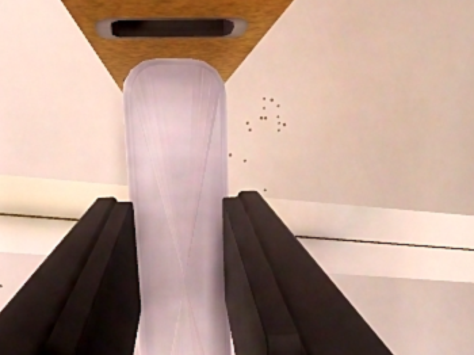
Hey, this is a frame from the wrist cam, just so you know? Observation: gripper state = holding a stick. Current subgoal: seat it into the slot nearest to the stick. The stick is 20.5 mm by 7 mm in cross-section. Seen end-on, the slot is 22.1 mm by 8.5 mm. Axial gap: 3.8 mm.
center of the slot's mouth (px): (172, 28)

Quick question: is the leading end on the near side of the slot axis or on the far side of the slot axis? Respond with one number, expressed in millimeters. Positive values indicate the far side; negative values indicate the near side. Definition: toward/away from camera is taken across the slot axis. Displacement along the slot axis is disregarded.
+5.1

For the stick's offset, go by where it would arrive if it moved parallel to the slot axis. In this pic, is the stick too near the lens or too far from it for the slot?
Too far
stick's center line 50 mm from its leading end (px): (183, 302)
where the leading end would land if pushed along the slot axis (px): (172, 38)
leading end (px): (173, 59)

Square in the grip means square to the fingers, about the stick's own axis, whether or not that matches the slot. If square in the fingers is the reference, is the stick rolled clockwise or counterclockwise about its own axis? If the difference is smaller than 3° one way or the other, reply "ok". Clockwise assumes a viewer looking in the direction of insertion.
clockwise
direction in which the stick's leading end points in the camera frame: [-0.03, -0.98, -0.17]
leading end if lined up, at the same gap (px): (173, 51)
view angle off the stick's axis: 75.6°

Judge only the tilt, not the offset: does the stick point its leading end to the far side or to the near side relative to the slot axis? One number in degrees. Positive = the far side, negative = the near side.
+0.4

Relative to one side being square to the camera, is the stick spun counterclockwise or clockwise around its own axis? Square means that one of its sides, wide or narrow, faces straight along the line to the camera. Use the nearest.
clockwise
